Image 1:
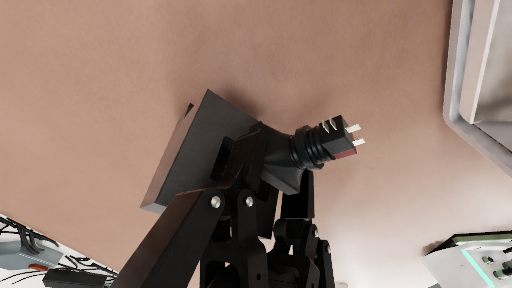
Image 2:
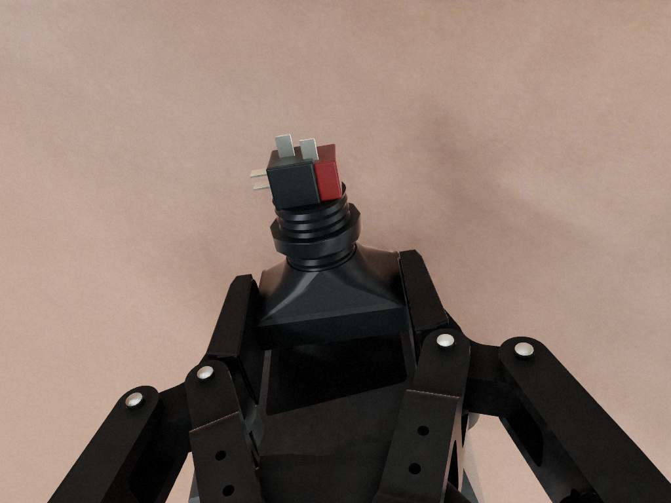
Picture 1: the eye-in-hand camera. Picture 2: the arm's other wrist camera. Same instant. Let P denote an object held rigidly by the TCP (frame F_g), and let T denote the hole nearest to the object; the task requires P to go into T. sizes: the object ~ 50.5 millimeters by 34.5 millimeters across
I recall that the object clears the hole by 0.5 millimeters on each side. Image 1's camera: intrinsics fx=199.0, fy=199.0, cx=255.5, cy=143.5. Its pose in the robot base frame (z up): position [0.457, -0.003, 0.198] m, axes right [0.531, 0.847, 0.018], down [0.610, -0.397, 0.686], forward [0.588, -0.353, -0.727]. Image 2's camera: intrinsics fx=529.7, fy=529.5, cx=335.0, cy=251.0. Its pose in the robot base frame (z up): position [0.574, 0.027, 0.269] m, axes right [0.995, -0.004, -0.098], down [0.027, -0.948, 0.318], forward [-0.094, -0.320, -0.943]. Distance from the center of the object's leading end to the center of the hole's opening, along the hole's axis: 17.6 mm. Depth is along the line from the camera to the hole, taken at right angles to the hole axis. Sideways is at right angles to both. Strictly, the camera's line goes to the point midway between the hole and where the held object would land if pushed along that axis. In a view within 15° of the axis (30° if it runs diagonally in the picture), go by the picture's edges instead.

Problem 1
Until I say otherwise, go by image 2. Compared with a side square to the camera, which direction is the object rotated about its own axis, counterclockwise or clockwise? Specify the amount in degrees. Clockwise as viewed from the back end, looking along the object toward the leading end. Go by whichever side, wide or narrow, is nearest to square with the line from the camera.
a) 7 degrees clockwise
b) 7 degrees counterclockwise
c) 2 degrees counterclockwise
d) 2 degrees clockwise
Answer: a
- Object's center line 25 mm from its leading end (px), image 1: [298, 151]
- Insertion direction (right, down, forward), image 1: [-0.58, 0.30, 0.76]
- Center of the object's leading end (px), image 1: [268, 161]
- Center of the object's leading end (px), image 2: [333, 310]
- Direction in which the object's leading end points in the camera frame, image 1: [-0.75, 0.32, 0.58]
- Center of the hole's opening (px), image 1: [246, 169]
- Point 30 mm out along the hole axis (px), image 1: [271, 160]
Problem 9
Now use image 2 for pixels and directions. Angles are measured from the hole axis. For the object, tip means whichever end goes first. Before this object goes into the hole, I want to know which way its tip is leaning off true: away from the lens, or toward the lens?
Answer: Toward the lens
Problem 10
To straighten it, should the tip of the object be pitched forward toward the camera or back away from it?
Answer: The tip should be pitched back away from the camera.
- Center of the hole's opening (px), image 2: [333, 358]
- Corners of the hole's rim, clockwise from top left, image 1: [224, 135], [274, 162], [267, 202], [209, 178]
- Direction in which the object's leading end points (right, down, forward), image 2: [0.17, 0.85, 0.50]
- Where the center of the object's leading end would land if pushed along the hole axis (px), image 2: [350, 342]
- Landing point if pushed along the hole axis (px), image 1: [255, 166]
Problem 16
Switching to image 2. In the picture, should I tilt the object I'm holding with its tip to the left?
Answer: No
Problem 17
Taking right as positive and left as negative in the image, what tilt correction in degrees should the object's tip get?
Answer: 13°
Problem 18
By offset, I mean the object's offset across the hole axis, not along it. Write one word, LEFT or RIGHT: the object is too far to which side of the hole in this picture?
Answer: RIGHT
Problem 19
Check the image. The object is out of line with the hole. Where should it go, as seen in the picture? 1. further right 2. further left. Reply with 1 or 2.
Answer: 2
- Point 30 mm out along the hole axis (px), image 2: [301, 303]
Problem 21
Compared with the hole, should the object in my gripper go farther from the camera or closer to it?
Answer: It should go closer to the camera.
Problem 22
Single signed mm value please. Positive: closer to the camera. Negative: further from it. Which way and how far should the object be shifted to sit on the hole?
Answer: 2.7
